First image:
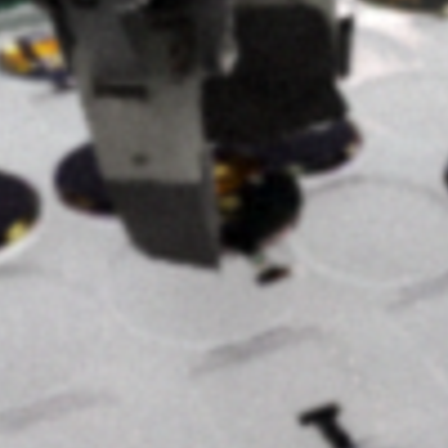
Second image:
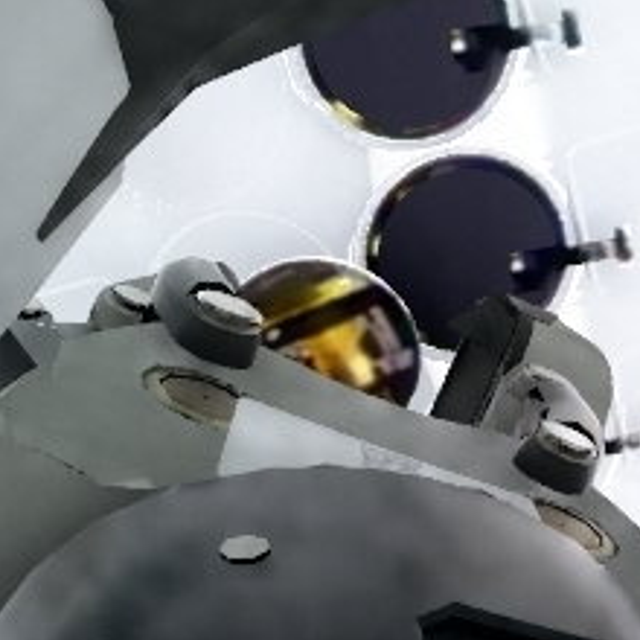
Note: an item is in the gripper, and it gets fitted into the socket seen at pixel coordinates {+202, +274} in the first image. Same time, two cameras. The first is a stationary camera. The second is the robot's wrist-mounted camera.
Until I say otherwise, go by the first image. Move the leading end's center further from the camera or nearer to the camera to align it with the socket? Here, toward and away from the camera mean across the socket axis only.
nearer

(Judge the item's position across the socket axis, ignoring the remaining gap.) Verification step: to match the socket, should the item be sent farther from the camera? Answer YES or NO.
NO

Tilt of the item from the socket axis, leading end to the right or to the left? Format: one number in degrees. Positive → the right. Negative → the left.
-1

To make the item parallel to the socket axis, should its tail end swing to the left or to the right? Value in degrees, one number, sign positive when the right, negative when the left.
-1

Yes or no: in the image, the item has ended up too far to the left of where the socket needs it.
No

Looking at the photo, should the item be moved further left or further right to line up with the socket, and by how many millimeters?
Further left, 3 mm

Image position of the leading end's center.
(214, 203)

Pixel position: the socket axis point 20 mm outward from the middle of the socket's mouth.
(200, 207)

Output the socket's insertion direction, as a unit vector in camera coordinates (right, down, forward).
[-0.03, 0.85, 0.52]

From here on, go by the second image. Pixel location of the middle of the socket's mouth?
(246, 317)

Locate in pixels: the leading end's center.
(315, 355)

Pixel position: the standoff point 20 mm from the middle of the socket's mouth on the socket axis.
(230, 350)

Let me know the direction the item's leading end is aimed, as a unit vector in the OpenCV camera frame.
[0.11, -0.23, 0.97]

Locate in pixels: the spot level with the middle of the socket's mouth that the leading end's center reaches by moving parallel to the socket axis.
(319, 340)

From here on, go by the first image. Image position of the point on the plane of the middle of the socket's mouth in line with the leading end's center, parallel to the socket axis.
(214, 233)
